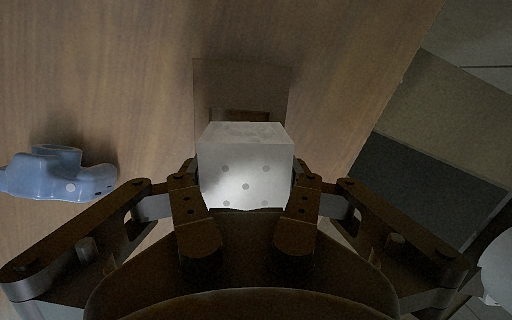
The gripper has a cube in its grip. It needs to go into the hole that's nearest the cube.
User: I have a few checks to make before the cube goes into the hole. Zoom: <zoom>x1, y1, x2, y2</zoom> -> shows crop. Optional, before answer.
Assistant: <zoom>180, 60, 320, 200</zoom>
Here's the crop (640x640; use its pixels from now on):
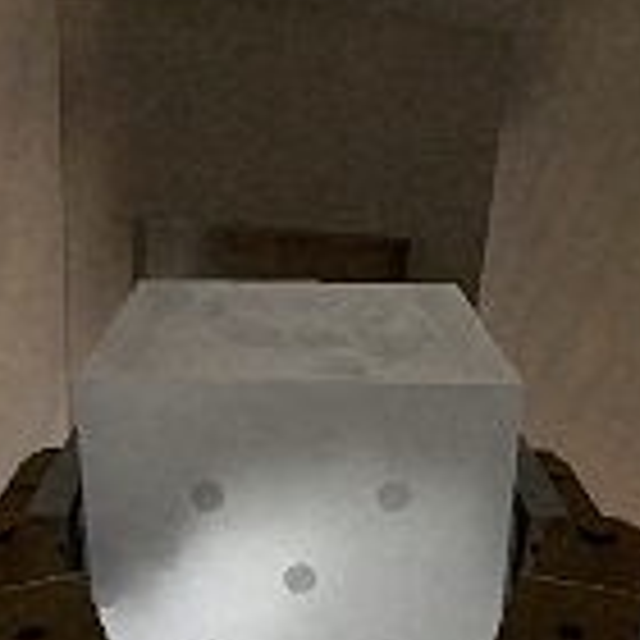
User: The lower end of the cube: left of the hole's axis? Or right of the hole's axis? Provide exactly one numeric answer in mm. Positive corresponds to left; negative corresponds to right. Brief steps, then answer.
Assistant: Leading end at (298, 430), hole at (273, 369)
Gap along the axis ≈ 22.2 mm
Pushed straight in, it lands at (296, 391)
Its miss has a component of 23.0 px right
Scale that way ≈ 5.11 px/mm
Offset = 23.0 / 5.11 = 4.5 mm
Final answer: -4.5
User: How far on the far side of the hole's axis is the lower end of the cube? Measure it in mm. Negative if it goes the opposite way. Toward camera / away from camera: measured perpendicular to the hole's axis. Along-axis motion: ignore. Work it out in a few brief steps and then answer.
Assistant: Leading end at (298, 430), hole at (273, 369)
Gap along the axis ≈ 22.2 mm
Pushed straight in, it lands at (296, 391)
Its miss has a component of 22.6 px away from the camera
Scale that way ≈ 4.88 px/mm
Offset = 22.6 / 4.88 = 4.6 mm
Final answer: 4.6
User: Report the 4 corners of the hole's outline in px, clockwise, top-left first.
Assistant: (131, 217), (426, 238), (397, 502), (131, 489)
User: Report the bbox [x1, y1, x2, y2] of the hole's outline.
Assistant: [131, 217, 426, 502]
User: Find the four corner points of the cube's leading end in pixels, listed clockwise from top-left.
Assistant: (137, 279), (457, 283), (438, 562), (153, 563)
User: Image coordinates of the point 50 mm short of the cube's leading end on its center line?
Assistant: (300, 569)
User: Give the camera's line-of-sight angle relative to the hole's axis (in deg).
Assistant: 17 deg
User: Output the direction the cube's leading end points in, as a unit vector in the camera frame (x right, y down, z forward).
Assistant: [-0.05, -0.39, 0.92]
